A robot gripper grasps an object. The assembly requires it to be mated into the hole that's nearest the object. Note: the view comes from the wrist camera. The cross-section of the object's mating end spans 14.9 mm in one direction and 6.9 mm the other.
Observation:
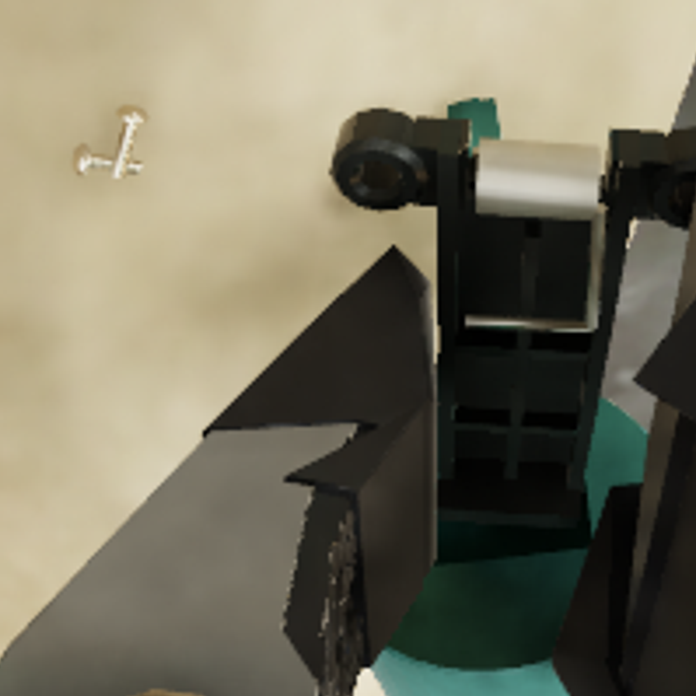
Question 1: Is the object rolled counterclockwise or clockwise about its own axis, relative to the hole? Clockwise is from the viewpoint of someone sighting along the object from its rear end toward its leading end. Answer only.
clockwise
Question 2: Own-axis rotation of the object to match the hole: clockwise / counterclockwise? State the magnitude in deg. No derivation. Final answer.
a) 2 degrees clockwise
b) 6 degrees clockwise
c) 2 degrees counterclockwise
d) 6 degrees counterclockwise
d
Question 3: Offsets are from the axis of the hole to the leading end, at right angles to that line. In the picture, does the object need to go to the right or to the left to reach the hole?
It needs to go to the left.
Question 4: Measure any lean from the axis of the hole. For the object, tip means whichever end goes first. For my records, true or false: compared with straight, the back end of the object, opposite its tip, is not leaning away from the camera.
True
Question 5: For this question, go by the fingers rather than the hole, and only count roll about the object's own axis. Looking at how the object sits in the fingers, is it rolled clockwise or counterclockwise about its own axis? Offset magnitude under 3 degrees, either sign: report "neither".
neither
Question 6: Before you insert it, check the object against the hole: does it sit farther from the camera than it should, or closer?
Closer
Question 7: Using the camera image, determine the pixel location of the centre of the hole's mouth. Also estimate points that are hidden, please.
(494, 511)
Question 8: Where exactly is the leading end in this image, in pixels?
(508, 496)
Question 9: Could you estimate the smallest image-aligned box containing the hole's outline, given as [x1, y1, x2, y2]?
[402, 454, 593, 569]
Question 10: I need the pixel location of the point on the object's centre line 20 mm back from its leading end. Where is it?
(519, 385)
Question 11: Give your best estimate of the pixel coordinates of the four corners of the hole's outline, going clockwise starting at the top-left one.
(402, 476), (582, 454), (593, 547), (402, 569)
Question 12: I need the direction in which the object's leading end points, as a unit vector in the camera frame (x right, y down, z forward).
[-0.01, 0.70, 0.71]
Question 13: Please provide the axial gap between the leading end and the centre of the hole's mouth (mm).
3.7
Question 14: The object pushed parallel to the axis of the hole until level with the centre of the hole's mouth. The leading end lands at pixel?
(513, 515)
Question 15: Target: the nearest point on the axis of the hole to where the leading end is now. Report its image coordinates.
(489, 492)
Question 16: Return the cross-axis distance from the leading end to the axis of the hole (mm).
2.2
